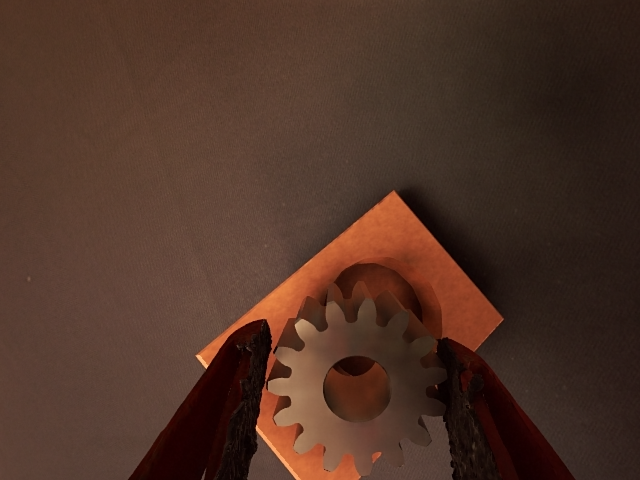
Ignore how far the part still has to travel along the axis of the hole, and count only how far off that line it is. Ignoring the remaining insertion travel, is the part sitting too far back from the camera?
No.
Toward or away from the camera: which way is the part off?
Toward the camera
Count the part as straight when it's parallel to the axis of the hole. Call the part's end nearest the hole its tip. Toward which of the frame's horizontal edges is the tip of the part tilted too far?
Toward the top edge
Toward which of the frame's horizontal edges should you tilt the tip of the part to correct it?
Toward the bottom edge
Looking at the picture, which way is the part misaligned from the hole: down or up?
Down
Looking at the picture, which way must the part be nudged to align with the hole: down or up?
Up
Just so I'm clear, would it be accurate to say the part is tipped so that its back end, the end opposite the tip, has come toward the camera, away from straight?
Yes
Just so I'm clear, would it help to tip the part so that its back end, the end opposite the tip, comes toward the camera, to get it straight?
No
